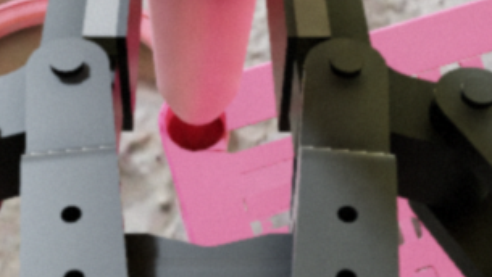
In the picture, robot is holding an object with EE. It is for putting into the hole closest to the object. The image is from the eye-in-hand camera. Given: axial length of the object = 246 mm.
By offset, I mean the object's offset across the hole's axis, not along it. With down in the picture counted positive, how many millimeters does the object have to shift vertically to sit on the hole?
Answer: 1.5 mm
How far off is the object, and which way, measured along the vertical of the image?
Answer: 1.5 mm toward the top
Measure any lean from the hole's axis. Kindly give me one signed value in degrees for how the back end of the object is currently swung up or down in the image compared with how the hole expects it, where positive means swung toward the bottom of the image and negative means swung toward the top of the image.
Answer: -2°
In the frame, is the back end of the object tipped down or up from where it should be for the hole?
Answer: up
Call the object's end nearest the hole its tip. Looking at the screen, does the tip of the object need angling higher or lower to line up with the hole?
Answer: Higher
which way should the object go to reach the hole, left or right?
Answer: left
